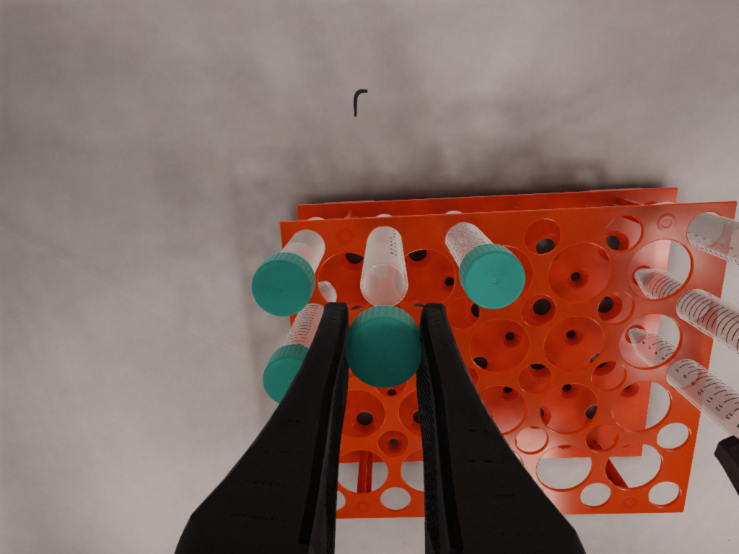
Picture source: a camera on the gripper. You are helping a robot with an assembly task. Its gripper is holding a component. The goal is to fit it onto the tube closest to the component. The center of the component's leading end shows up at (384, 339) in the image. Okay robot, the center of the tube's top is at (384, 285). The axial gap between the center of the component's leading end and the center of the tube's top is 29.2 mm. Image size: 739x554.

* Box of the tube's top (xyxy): [359, 261, 408, 307]
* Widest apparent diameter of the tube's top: 49 px
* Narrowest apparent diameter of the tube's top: 46 px
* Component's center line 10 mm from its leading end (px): (383, 353)
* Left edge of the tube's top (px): (359, 285)
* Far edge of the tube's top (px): (384, 307)
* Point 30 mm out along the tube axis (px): (383, 317)
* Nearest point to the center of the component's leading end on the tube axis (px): (383, 316)
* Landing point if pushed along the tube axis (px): (384, 304)

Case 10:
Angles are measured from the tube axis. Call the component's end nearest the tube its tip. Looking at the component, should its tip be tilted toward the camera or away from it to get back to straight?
toward

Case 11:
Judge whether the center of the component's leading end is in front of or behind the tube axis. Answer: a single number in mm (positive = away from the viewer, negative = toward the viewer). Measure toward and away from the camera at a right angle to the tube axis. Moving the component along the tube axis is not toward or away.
7

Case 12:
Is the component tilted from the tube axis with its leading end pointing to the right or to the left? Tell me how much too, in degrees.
0°
